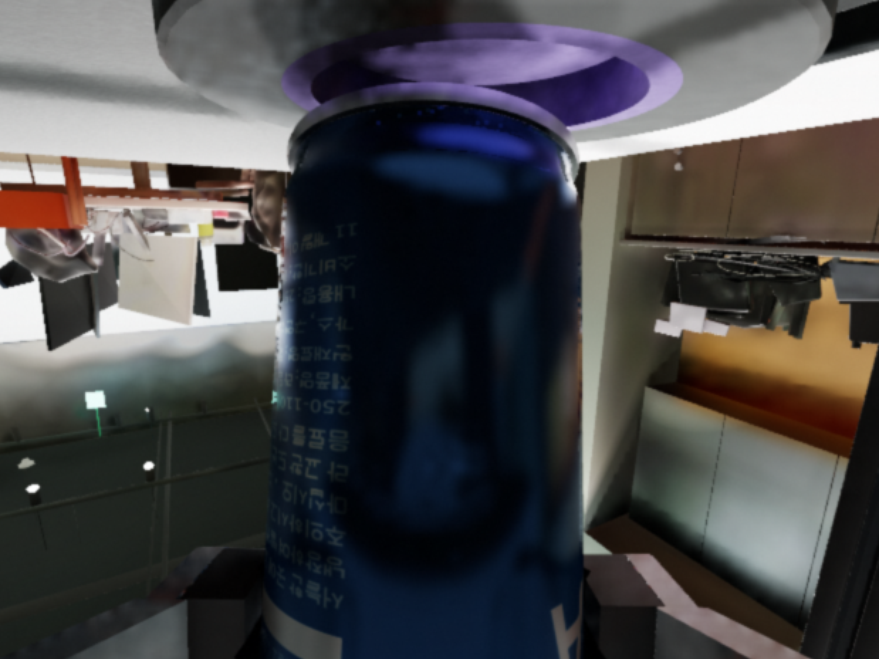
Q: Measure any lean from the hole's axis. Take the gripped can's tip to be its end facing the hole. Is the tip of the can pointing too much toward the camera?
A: No
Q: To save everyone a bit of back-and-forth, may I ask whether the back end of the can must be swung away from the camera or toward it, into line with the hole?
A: Away
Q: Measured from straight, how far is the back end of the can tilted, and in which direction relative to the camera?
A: 18°, toward the camera
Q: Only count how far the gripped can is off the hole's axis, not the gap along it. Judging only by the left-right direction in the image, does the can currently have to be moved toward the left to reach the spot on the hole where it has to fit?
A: No
